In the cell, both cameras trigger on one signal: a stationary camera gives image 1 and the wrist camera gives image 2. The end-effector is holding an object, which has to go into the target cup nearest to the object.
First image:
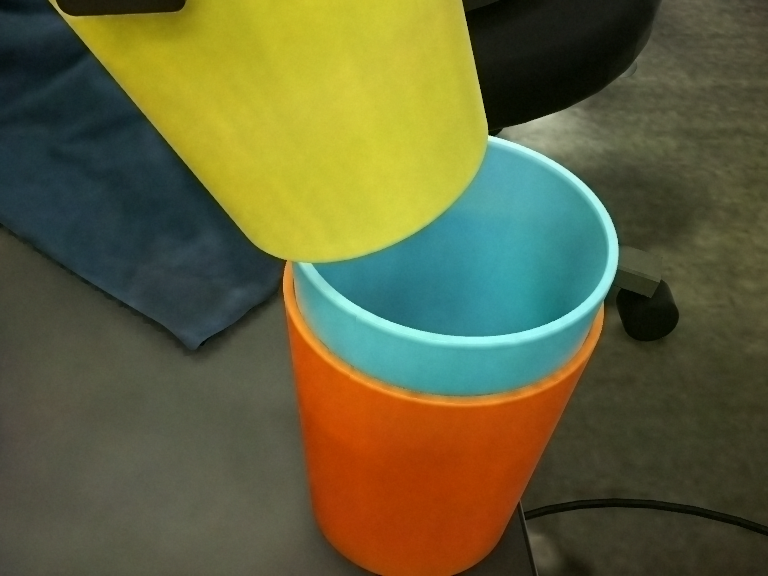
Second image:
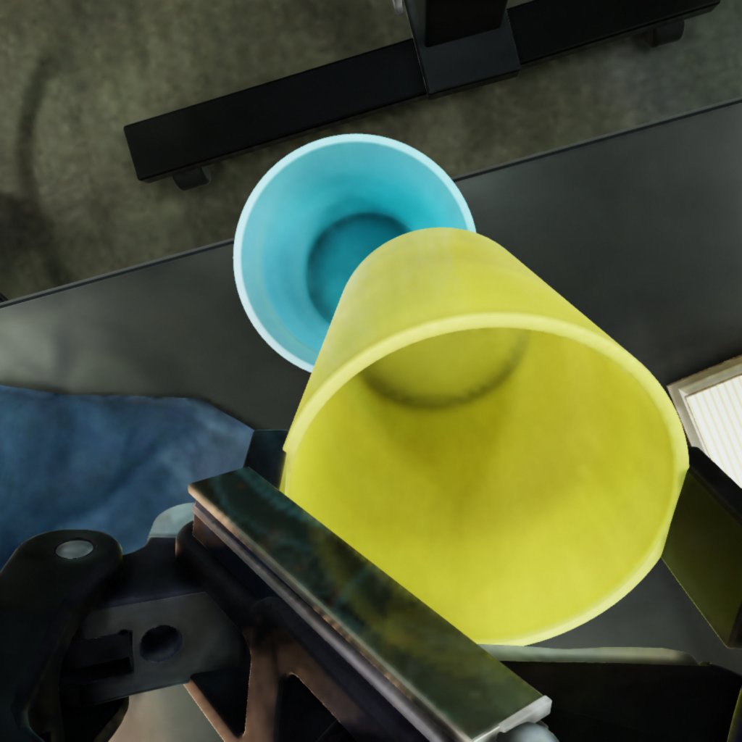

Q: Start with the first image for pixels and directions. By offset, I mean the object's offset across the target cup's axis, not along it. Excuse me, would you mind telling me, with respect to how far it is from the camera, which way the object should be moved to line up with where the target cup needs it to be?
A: Farther from the camera
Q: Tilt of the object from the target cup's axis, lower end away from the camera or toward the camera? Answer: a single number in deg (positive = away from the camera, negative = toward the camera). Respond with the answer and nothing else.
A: 3
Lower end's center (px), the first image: [363, 172]
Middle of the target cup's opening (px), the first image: [453, 226]
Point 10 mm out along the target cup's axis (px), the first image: [459, 193]
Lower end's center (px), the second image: [436, 321]
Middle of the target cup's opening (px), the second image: [354, 258]
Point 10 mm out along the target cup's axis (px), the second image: [352, 255]
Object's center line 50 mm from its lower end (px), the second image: [459, 413]
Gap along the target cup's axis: 31.0 mm
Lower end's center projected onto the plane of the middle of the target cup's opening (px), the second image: [433, 322]
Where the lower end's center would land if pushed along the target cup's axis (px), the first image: [352, 281]
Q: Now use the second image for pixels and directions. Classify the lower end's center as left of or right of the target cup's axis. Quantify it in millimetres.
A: Right, 25.0 mm
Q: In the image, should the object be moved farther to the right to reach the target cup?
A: No
